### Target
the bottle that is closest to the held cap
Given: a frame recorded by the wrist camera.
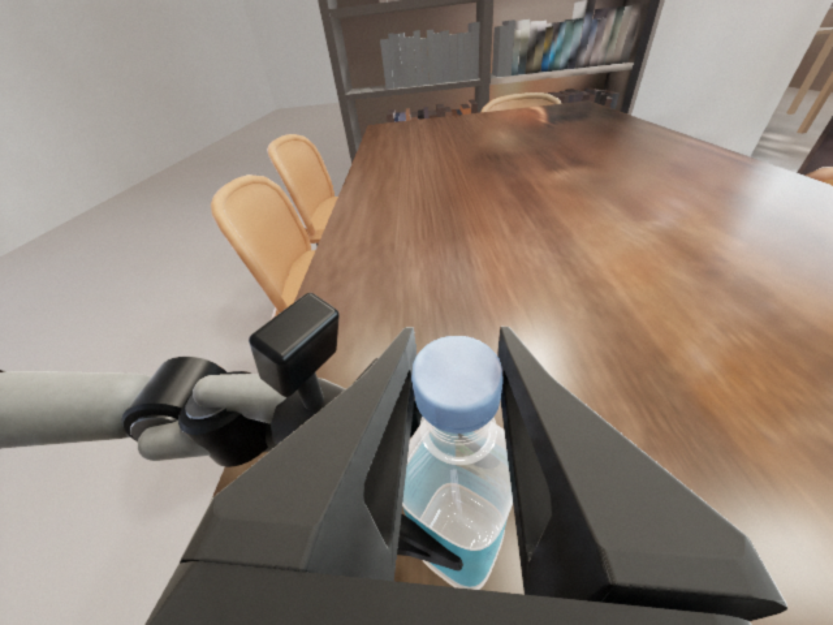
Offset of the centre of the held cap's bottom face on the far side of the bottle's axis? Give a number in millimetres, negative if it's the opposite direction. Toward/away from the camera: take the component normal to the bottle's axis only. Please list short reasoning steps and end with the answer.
Leading end at (457, 393), bottle at (457, 404)
Gap along the axis ≈ 10.4 mm
Pushed straight on, it lands at (457, 409)
Its miss has a component of 5.3 px closer to the camera
Scale that way ≈ 2.24 px/mm
Offset = 5.3 / 2.24 = 2.4 mm
So: -2.4
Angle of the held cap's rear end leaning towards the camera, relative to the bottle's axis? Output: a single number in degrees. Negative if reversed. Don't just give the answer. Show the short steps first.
Leading end at (457, 393)
10 mm back along its center line: (456, 378)
If it were straight, that would be at (456, 376)
The difference has a component of 2.1 px closer to the camera
At about 2.33 px/mm, that's 2.1 / 2.33 = 0.9 mm
Its rear end leans asin(0.9 / 10) = 5° that way, so its leading end points farther from the camera
So: 5
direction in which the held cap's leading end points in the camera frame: [0.10, 0.70, 0.71]
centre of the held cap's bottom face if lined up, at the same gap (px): (457, 388)
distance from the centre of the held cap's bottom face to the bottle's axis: 2.3 mm
